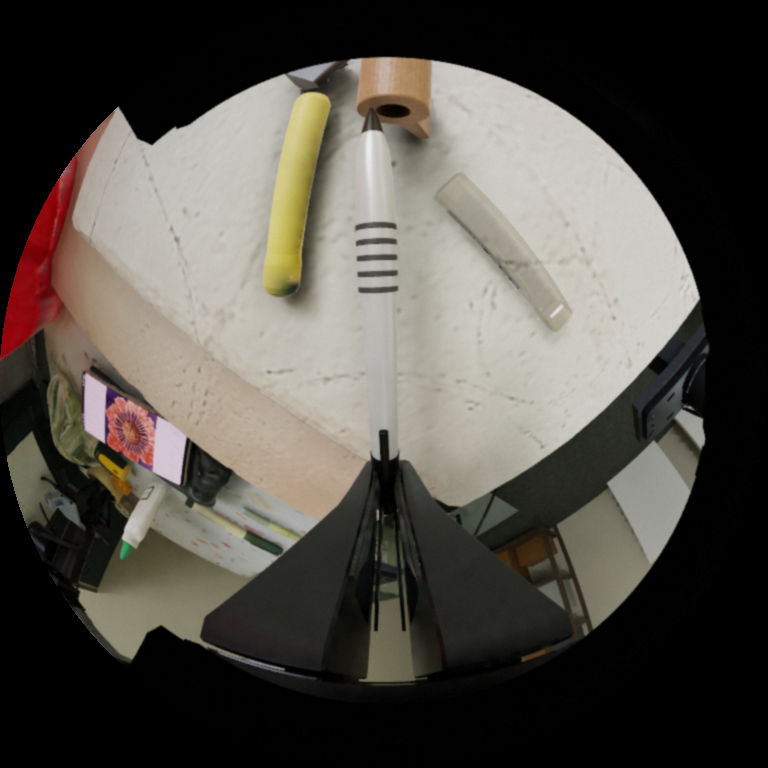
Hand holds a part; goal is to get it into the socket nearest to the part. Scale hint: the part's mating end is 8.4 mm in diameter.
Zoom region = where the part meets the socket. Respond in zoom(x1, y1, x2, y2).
zoom(290, 80, 430, 220)
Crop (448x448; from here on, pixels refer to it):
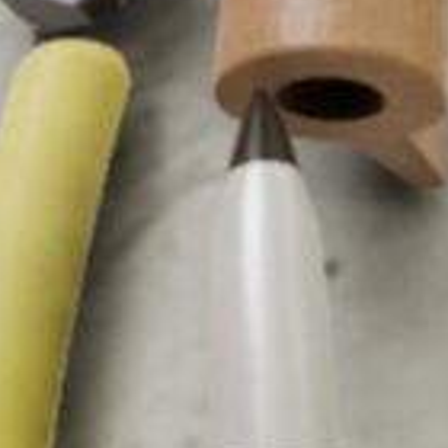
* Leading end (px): [260, 89]
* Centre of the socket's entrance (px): [330, 100]
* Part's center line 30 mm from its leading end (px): [271, 390]
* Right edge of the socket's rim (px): [385, 105]
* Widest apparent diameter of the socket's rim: 112 px
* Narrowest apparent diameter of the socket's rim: 43 px
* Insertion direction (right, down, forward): [0.06, -0.85, -0.52]
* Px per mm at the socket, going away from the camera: 4.4
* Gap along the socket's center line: 1.6 mm
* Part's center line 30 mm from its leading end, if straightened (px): [238, 397]
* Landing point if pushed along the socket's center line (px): [261, 74]
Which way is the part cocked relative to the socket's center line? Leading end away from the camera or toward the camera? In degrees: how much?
Away, 6°
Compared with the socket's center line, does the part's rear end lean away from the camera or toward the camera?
Toward
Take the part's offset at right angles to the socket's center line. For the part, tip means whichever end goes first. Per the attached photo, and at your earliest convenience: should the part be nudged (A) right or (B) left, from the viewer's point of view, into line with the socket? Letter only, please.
A
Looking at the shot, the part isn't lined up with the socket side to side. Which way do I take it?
Right
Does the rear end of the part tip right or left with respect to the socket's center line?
Right
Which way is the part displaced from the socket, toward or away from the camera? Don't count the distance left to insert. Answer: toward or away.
toward
